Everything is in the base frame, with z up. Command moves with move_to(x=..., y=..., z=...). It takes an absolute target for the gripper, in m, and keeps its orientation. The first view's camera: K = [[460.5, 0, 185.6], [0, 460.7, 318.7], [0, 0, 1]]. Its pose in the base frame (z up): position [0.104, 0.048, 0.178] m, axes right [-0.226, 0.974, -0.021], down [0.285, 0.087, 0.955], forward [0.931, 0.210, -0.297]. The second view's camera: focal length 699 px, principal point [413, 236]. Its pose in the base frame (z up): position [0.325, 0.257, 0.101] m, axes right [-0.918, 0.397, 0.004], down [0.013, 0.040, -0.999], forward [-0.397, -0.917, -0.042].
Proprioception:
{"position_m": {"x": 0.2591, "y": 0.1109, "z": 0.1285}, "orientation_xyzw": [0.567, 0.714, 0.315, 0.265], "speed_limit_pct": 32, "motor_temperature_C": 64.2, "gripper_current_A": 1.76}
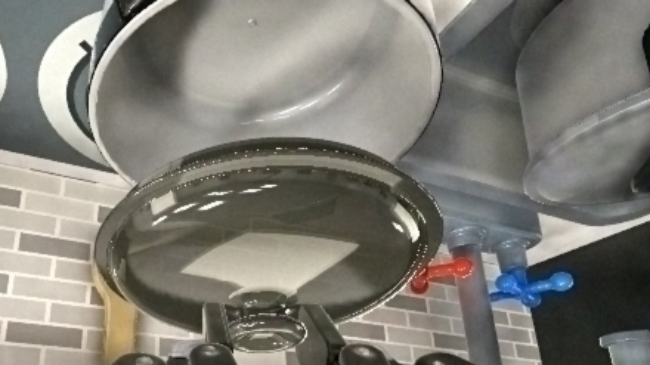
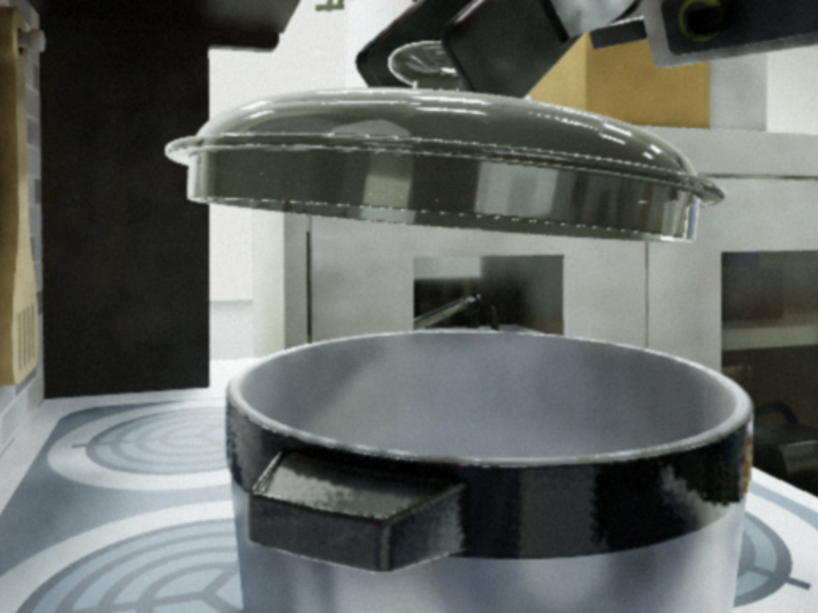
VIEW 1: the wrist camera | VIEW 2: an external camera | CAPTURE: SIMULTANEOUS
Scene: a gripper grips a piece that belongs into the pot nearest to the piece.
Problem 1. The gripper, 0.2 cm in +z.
move_to(x=0.2591, y=0.1109, z=0.1305)
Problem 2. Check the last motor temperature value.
64.2 C
